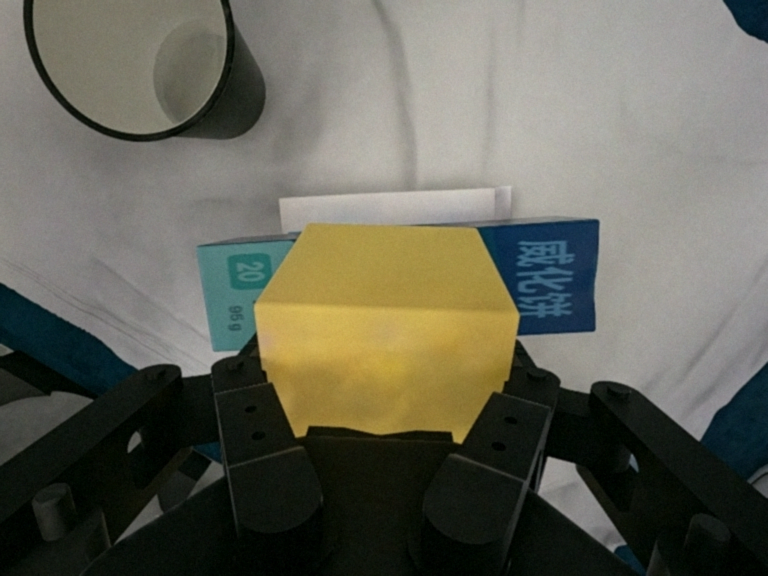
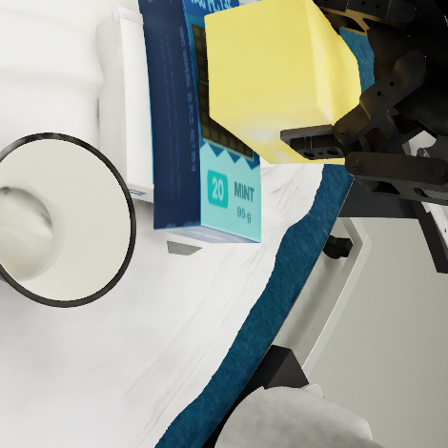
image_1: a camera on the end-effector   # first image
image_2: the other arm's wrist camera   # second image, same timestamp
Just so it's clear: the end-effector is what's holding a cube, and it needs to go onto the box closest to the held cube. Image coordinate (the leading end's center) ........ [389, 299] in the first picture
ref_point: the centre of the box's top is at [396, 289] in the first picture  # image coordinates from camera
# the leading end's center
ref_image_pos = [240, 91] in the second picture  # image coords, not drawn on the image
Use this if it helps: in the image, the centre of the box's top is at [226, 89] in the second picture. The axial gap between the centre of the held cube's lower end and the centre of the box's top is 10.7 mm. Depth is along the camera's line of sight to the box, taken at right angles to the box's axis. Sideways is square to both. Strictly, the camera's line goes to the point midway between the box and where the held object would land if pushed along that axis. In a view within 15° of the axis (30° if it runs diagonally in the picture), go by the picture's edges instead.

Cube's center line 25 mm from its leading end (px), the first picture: [387, 329]
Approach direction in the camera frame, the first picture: [0.04, -0.20, 0.98]
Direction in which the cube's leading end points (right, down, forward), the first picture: [0.03, -0.44, 0.90]
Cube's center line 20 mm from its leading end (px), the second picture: [267, 87]
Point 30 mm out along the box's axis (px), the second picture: [258, 77]
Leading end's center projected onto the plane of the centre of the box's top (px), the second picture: [229, 94]
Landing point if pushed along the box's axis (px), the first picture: [389, 294]
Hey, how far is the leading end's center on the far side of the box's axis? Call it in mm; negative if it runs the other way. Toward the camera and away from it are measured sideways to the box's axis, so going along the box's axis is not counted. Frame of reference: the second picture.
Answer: 0.2
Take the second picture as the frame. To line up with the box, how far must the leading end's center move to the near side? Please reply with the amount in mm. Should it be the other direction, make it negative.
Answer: 0.2
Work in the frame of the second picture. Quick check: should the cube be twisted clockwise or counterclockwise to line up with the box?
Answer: counterclockwise
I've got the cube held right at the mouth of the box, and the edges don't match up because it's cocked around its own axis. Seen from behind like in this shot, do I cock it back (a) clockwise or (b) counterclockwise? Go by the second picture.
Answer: b
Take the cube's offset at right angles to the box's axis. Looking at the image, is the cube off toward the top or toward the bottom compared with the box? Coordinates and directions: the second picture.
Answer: It's off toward the bottom of the image.
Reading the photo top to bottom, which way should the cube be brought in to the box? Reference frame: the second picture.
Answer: Toward the top
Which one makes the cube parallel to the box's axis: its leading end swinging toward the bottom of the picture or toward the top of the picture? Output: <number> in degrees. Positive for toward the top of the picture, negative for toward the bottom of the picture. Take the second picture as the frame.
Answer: -8
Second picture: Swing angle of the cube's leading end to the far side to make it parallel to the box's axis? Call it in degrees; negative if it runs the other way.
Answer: 12
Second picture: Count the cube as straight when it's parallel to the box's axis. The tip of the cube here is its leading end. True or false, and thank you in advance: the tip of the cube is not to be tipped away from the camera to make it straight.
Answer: False
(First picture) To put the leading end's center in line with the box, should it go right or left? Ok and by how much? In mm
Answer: Right, 3.0 mm
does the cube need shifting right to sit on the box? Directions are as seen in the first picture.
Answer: yes
